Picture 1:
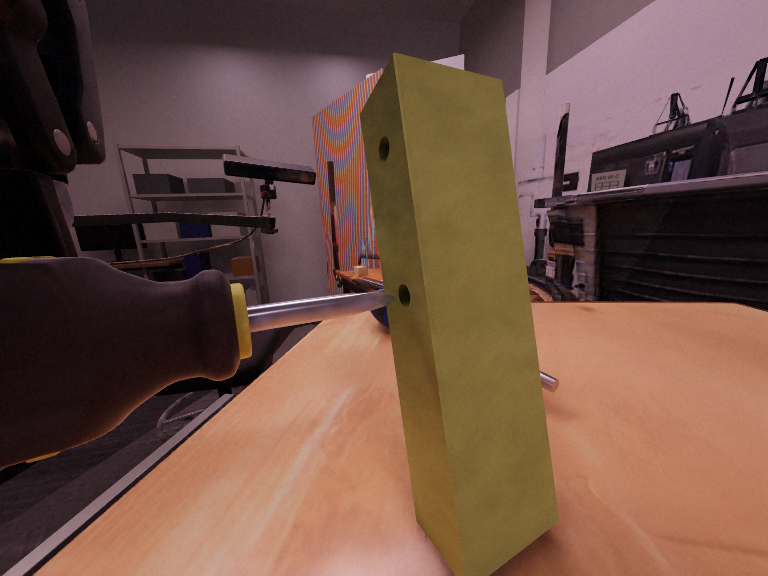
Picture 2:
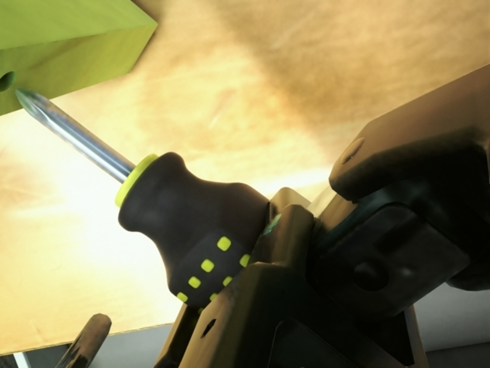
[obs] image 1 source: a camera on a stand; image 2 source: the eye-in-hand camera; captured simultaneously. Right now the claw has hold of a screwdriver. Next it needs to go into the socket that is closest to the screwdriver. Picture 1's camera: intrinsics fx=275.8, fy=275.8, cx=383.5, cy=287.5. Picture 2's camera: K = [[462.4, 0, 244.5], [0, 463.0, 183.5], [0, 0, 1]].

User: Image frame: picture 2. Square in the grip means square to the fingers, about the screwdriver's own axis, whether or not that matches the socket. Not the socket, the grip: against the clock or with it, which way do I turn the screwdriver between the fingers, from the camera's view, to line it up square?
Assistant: with
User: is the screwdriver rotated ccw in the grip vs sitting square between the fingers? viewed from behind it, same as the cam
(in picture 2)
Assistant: yes
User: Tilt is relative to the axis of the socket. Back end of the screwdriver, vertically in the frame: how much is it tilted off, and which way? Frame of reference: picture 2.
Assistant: 2.2°, up
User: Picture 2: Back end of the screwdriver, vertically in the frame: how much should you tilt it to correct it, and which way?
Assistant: 2.2°, down
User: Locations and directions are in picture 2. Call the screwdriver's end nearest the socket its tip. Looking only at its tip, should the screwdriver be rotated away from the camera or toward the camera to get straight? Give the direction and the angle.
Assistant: Toward the camera, 3.3°
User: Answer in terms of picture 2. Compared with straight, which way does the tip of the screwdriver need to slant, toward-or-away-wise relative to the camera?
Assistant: Toward the camera
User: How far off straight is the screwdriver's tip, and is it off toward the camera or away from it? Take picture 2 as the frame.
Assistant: 3.3°, away from the camera
